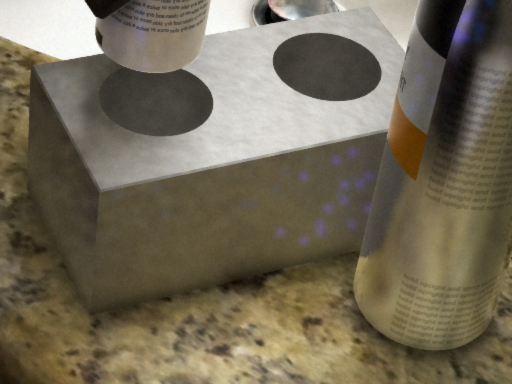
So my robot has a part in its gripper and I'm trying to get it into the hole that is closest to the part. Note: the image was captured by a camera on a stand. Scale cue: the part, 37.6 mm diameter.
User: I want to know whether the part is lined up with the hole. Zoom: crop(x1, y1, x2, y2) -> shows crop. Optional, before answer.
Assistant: crop(30, 0, 280, 250)
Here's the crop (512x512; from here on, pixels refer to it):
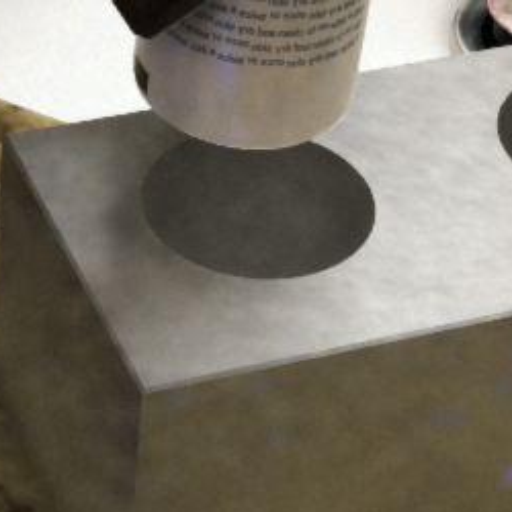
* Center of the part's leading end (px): [241, 92]
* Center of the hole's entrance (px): [258, 202]
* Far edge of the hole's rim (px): [265, 130]
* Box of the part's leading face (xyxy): [136, 31, 345, 155]
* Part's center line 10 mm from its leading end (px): [248, 43]
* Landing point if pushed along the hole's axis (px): [232, 184]
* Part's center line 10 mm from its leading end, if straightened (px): [246, 44]
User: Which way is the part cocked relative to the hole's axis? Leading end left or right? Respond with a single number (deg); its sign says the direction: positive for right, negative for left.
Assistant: -2
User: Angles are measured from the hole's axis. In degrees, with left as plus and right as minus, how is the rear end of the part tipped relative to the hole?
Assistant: -2°
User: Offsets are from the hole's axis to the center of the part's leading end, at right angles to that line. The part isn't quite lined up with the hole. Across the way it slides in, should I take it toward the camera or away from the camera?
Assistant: toward
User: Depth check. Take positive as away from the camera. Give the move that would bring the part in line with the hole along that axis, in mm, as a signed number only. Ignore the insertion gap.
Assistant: -4
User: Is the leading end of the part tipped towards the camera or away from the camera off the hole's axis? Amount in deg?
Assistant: Towards, 2 degrees
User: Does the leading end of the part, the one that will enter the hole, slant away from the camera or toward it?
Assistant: toward
